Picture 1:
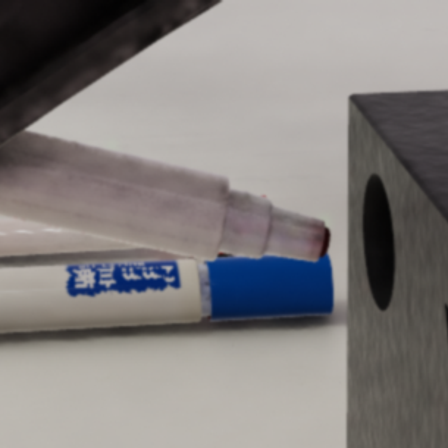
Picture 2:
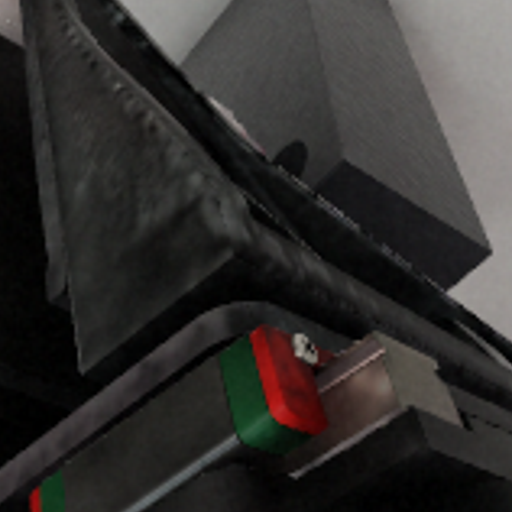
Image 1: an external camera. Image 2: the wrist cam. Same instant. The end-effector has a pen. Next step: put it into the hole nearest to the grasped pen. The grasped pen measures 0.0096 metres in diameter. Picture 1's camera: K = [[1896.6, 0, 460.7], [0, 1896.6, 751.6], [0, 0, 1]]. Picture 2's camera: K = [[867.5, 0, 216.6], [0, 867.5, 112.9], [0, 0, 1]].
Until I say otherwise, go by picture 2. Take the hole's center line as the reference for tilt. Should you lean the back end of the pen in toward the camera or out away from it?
away

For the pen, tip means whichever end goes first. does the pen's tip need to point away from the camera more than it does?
no
